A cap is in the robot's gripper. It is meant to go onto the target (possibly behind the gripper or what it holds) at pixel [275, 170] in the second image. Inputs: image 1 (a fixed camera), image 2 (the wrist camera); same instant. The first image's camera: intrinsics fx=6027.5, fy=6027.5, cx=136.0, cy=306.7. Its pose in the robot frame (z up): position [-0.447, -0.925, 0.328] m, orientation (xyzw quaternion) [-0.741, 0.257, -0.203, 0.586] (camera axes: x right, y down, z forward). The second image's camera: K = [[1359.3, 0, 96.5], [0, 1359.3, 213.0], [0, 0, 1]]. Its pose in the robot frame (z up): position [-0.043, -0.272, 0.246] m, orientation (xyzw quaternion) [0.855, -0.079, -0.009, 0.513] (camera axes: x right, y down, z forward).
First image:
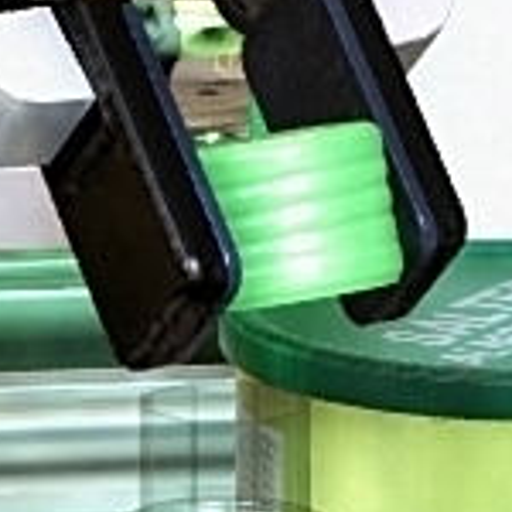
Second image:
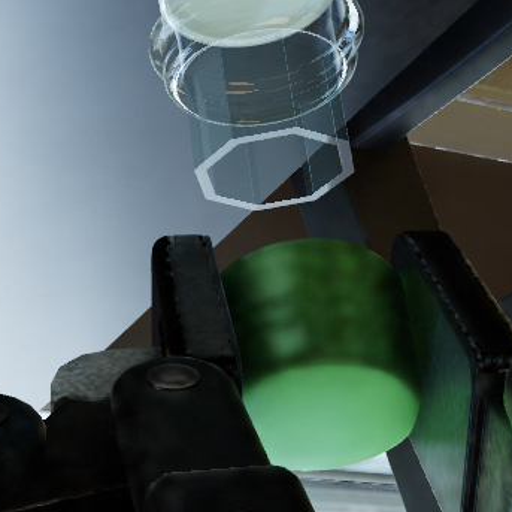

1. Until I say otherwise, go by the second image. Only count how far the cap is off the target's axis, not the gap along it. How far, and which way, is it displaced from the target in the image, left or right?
0.9 mm right
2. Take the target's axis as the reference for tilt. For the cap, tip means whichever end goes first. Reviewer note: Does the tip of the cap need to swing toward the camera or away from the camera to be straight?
The tip needs to swing 14° toward the camera.
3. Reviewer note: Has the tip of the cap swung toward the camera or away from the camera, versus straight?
The tip has swung 14° away from the camera.
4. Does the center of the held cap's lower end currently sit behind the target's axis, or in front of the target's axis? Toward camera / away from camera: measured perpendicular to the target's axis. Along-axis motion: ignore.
behind
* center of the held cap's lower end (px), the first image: (290, 297)
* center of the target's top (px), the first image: (224, 402)
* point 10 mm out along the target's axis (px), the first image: (225, 314)
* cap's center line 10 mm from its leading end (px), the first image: (276, 207)
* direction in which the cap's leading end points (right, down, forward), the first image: [0.16, 0.99, 0.05]
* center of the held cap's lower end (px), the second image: (301, 300)
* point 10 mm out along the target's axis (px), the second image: (286, 242)
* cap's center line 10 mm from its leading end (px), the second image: (311, 365)
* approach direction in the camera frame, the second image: [-0.07, -0.88, 0.47]
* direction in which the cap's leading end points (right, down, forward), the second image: [-0.02, -0.74, 0.67]
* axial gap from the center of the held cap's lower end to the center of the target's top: 13.6 mm
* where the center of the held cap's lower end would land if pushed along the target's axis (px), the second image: (287, 206)
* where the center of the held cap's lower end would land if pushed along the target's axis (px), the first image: (289, 417)
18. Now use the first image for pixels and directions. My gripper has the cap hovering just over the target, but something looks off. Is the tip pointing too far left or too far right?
Too far right.
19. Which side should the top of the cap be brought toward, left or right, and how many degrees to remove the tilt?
Right, 9°
